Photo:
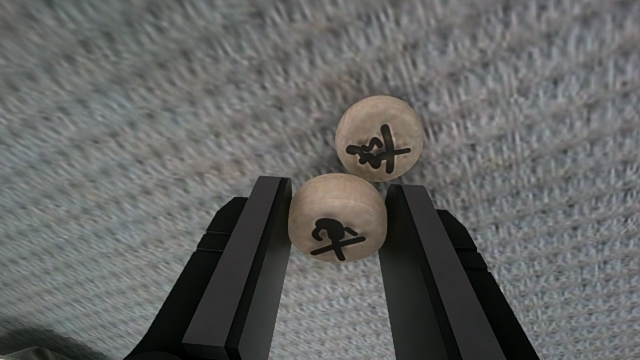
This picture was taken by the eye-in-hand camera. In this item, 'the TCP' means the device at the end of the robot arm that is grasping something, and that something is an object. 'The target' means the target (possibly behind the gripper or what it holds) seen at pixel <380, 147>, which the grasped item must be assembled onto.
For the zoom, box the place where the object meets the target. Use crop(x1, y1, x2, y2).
crop(210, 30, 500, 320)
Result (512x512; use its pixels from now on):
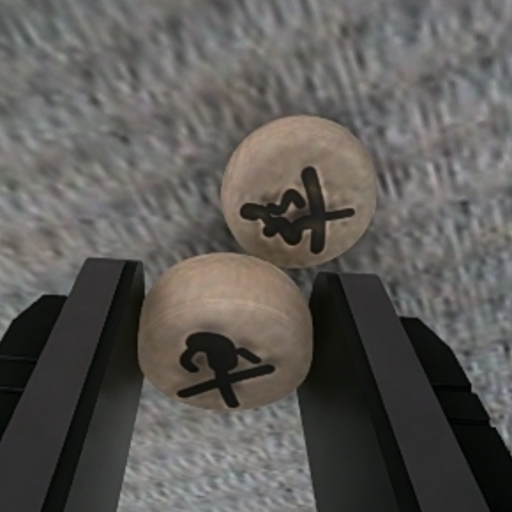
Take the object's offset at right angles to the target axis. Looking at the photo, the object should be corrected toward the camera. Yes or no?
Yes
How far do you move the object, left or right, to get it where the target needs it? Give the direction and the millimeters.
13.5 mm right
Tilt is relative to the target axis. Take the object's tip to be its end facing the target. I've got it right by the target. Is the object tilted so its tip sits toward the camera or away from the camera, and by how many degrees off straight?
Tip toward the camera, 10°
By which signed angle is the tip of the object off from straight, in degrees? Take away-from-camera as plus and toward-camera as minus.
-10°
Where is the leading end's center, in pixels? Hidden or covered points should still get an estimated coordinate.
(224, 309)
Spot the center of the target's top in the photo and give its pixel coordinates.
(300, 207)
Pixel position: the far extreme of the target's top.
(305, 270)
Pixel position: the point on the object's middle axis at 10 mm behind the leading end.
(223, 362)
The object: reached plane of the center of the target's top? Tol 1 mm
no
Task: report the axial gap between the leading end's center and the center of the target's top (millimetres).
11.1 mm
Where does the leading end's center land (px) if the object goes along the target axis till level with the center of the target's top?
(225, 270)
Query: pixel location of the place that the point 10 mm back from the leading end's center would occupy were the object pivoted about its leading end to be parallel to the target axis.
(223, 353)
